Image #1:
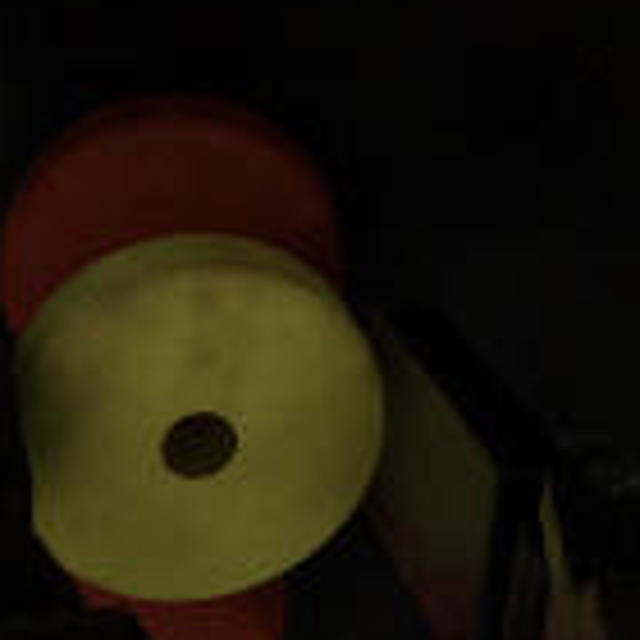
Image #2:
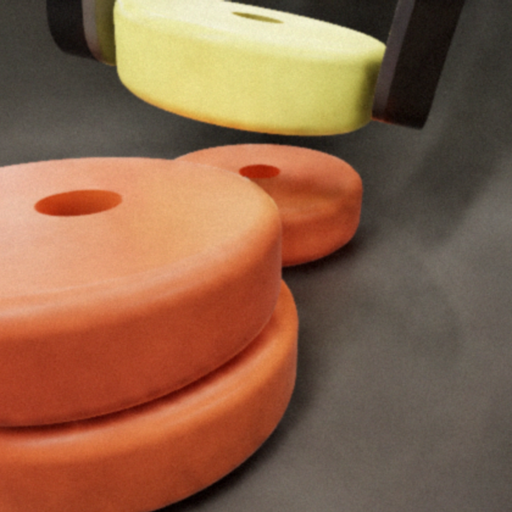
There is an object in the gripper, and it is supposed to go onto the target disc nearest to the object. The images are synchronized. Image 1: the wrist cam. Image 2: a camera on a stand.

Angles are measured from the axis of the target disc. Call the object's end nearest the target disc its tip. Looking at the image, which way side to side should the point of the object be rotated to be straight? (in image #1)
Right

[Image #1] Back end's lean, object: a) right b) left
a

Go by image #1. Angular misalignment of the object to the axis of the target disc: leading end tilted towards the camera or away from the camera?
towards

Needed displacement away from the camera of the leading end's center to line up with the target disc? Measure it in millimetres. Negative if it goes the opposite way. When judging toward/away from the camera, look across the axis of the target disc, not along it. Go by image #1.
-7

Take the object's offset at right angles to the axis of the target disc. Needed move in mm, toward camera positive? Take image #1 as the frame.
7 mm
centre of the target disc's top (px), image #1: [173, 283]
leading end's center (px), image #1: [182, 397]
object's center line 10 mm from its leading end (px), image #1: [201, 448]
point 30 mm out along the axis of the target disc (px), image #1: [187, 418]
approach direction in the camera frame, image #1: [0.10, -0.34, 0.94]
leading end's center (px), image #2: [251, 96]
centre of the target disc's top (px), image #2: [260, 168]
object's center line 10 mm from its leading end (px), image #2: [259, 20]
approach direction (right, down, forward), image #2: [-0.03, 0.84, 0.55]
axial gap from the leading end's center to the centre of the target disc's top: 13 mm
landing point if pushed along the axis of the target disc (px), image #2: [253, 181]
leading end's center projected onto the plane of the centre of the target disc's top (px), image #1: [177, 340]

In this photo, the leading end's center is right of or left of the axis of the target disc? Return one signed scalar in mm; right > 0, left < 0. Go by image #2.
-1
